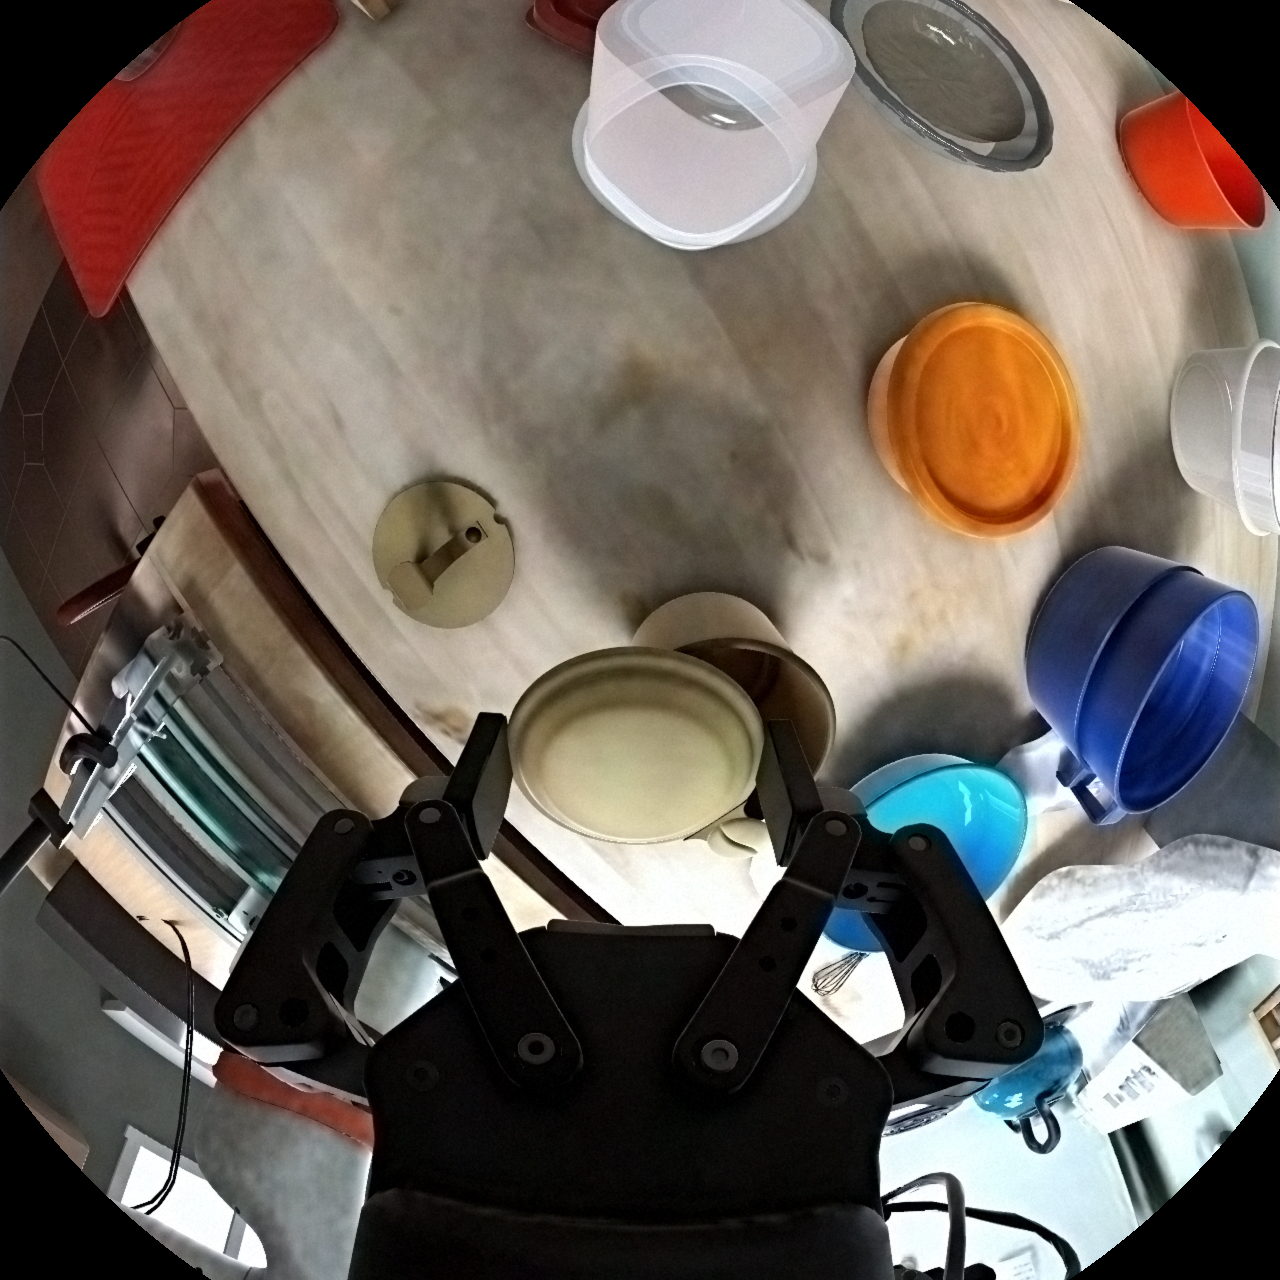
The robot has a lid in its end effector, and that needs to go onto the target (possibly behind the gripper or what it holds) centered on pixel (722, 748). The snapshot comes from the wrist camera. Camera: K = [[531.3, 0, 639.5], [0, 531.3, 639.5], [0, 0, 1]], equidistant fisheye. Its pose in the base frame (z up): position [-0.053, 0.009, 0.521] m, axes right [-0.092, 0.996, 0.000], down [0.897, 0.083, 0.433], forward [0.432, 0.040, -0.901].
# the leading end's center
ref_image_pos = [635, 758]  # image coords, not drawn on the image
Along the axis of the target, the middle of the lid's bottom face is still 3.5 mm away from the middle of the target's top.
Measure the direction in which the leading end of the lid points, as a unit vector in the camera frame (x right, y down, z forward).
[0.00, -0.50, 0.87]
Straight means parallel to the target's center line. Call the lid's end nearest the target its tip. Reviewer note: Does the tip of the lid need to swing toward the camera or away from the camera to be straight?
The tip needs to swing 4° away from the camera.
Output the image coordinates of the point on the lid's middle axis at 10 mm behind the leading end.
[635, 782]
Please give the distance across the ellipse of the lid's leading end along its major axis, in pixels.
259 px
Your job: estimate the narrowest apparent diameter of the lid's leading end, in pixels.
193 px
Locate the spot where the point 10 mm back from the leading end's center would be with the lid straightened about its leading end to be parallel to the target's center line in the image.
[635, 780]
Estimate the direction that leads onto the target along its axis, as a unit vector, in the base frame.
[0.00, 0.00, -1.00]
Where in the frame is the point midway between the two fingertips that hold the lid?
[636, 725]
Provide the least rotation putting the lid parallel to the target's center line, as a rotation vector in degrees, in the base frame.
[0, -4, 0]
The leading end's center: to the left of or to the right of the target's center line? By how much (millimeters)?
Left, 25.6 mm
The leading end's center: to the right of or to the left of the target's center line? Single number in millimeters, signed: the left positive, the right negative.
+25.6
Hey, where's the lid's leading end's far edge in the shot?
[649, 839]
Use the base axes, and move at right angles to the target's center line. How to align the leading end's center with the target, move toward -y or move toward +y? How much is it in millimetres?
+y, 25.6 mm
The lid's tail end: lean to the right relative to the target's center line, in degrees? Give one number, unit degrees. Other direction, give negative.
-1
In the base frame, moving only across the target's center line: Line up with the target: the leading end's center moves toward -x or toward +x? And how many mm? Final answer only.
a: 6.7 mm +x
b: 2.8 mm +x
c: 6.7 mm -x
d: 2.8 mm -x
d
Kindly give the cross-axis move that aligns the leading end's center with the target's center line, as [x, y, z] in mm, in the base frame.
[-2.8, 25.6, 0.0]
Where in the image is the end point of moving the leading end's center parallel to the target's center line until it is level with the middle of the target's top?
[635, 750]
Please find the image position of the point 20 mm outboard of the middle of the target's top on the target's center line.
[732, 794]
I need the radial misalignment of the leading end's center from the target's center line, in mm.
25.7 mm
